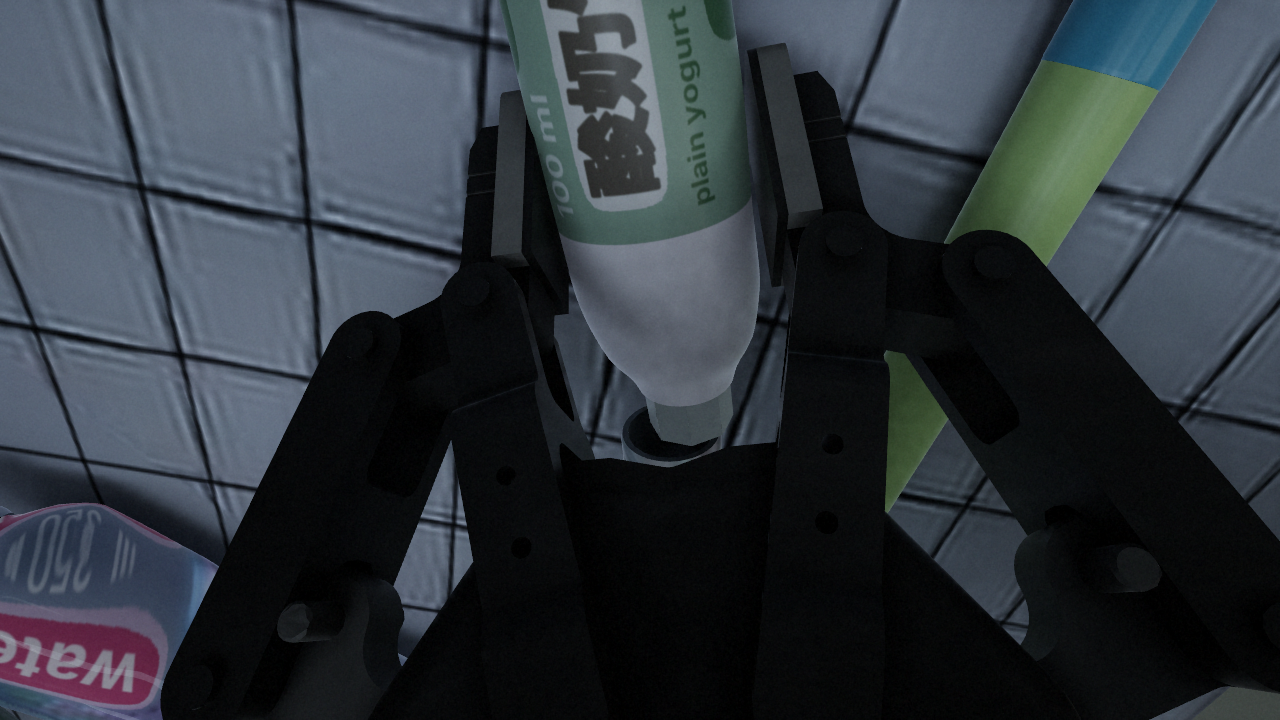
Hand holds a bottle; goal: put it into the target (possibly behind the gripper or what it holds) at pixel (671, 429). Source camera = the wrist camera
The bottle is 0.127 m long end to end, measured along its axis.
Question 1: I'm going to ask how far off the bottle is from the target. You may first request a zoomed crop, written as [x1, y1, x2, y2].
[490, 150, 860, 520]
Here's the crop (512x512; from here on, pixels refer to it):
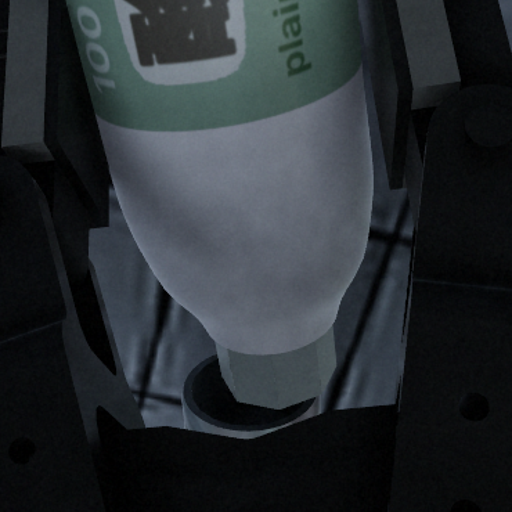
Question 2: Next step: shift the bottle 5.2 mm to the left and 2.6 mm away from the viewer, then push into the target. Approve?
Not yet. Swing the bottle's back end 5 degrees to the right, pivoting on its leading end. Then make that move, and slide it straight in.
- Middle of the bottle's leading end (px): [278, 371]
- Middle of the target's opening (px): [250, 387]
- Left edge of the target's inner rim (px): [191, 390]
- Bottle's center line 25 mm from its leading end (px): [258, 249]
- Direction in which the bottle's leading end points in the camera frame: [0.18, 0.83, 0.54]
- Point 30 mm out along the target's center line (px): [239, 240]
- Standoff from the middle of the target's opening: 5.1 mm
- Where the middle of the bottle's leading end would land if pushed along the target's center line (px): [280, 394]
